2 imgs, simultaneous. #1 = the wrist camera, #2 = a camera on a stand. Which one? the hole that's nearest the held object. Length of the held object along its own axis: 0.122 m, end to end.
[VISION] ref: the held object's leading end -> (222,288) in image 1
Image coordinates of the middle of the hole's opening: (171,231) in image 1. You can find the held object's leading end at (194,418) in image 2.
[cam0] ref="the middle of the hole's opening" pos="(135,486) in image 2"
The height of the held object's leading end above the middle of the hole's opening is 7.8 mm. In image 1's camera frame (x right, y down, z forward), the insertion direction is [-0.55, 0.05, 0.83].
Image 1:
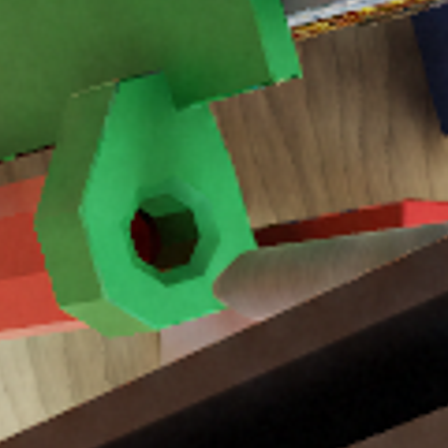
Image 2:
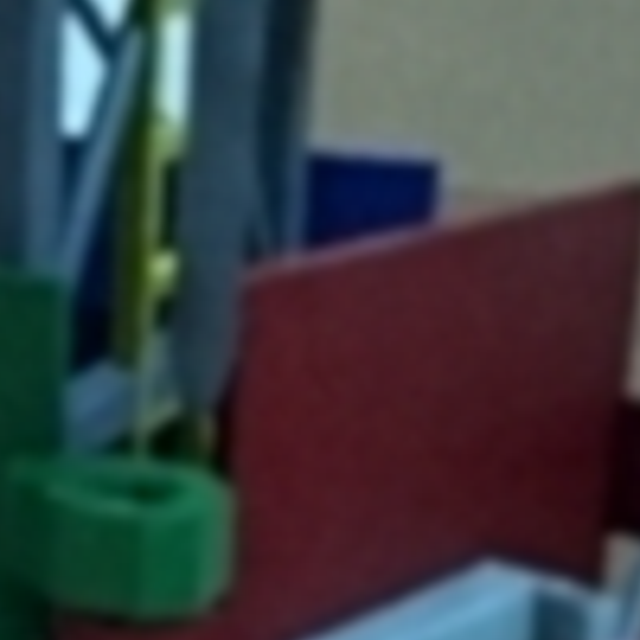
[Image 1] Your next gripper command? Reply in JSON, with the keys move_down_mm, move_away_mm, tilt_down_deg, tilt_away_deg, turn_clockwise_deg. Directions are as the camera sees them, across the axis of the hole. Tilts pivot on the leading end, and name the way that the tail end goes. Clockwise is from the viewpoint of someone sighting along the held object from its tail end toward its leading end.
{"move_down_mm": -5.8, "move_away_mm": 0.3, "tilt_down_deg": -1, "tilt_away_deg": -1, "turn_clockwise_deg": 0}
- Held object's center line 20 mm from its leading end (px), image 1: (342,273)
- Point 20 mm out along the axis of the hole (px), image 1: (282,207)
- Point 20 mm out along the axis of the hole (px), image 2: (145,279)
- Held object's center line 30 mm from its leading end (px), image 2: (221,88)
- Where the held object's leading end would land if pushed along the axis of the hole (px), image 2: (190,499)
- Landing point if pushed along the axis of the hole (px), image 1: (180,295)
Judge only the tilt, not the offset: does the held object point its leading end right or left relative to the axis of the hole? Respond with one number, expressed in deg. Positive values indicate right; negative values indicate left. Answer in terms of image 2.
-1
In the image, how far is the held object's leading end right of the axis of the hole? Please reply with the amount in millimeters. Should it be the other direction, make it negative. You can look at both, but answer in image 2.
5.1
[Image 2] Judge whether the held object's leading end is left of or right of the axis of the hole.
Right
